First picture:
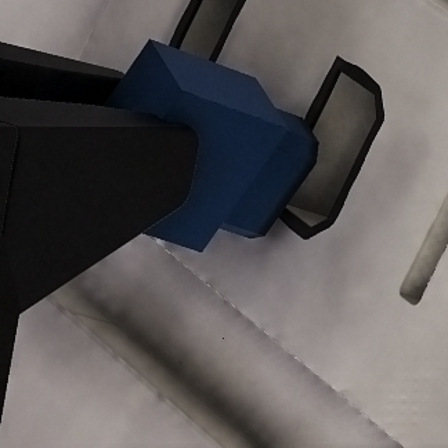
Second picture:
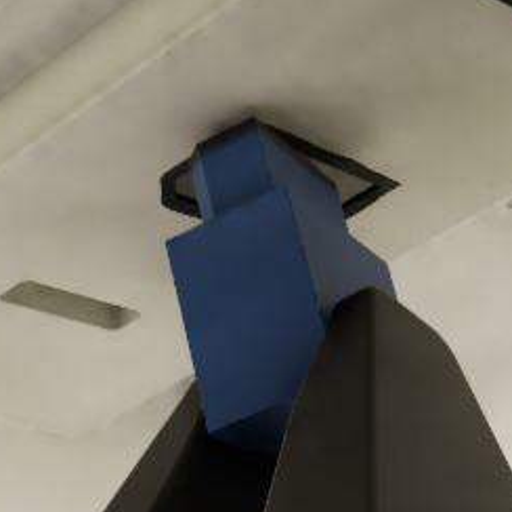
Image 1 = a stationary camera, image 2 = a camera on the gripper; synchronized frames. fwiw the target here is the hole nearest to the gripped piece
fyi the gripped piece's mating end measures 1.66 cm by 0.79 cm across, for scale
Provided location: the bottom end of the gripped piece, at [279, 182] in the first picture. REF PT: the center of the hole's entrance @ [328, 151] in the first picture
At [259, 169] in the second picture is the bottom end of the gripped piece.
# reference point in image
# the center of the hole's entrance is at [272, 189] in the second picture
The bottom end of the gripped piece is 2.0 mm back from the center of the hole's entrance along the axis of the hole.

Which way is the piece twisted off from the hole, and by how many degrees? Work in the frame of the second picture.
Clockwise, 14°

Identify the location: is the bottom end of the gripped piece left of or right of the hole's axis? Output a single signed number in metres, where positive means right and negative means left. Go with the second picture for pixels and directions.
-0.001

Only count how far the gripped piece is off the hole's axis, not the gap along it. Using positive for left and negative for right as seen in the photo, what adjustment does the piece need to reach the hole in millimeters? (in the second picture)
-1 mm

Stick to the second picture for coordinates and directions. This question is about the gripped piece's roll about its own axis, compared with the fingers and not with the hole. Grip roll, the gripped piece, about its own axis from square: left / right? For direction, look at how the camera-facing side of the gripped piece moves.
right

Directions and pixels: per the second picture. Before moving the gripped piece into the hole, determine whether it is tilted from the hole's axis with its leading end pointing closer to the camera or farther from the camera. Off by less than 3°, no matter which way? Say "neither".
neither

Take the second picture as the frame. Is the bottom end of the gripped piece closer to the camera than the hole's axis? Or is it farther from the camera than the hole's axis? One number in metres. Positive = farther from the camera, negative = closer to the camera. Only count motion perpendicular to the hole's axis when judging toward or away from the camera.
-0.008
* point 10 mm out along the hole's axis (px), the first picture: [271, 132]
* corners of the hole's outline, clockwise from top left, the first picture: [338, 68], [384, 101], [319, 235], [273, 200]
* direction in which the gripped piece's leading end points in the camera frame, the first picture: [0.69, 0.31, 0.65]
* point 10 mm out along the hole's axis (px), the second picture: [293, 281]
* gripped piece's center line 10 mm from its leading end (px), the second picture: [283, 264]
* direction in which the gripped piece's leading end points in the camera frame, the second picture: [-0.22, -0.87, 0.44]
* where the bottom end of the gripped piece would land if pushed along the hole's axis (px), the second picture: [254, 150]
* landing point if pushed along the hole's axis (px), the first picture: [291, 186]
